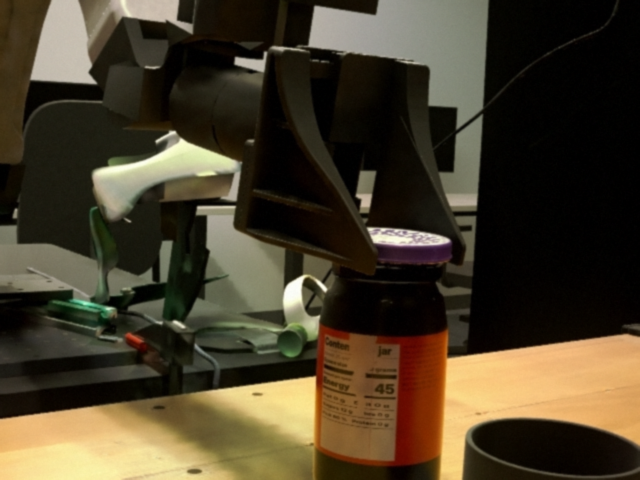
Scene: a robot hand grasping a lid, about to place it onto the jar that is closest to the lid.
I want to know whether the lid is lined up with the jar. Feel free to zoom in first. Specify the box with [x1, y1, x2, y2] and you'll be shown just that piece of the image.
[300, 150, 520, 370]
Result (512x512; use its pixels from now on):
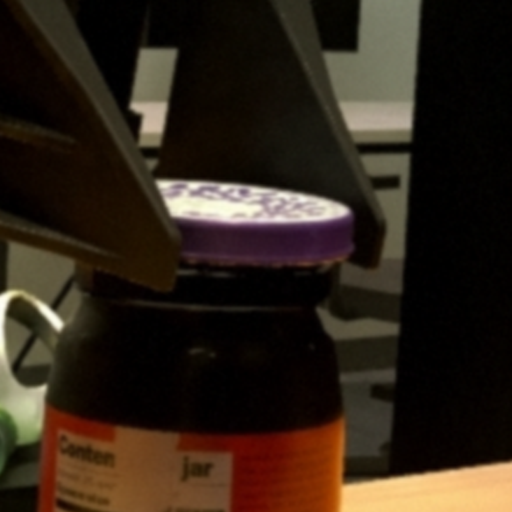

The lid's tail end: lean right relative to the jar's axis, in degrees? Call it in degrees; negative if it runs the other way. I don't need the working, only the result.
1

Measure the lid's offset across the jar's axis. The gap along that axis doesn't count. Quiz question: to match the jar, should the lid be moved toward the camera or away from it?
Away from it

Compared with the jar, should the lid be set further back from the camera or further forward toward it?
Further back

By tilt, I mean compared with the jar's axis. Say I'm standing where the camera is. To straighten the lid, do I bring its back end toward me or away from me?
Away

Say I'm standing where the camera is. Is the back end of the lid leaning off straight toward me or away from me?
Toward
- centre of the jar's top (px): (203,258)
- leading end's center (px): (207,240)
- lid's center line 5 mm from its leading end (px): (209,218)
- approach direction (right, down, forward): [-0.04, 0.99, 0.11]
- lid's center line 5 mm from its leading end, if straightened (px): (208,218)
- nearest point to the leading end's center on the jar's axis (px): (205,232)
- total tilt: 2°
